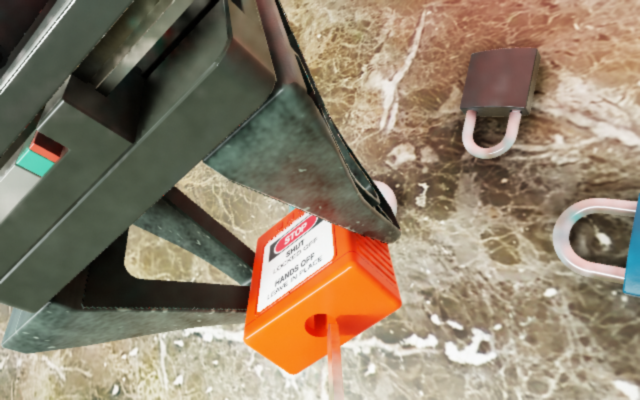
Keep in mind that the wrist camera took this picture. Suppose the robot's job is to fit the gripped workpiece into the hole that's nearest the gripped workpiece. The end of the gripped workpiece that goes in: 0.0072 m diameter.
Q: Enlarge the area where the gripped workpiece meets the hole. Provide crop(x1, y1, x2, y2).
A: crop(270, 250, 420, 400)
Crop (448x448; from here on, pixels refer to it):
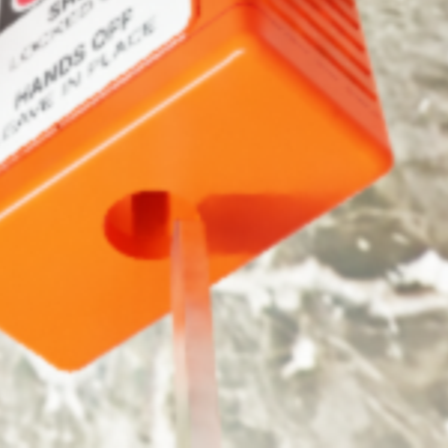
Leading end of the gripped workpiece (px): (185, 229)
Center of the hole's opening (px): (151, 225)
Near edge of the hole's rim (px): (149, 189)
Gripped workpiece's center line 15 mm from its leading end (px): (194, 368)
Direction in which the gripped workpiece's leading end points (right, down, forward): [-0.02, -0.46, 0.89]
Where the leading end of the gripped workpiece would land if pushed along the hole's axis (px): (185, 220)
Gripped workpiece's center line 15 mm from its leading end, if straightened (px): (195, 378)
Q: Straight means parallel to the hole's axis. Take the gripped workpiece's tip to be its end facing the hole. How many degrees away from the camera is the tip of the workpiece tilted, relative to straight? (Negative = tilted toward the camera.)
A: 4°
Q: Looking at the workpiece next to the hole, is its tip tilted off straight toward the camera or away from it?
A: Its tip is tilted off away from the camera.
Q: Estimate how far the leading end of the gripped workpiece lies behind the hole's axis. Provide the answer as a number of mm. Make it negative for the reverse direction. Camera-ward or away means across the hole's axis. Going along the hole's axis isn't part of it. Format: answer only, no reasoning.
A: -0.4
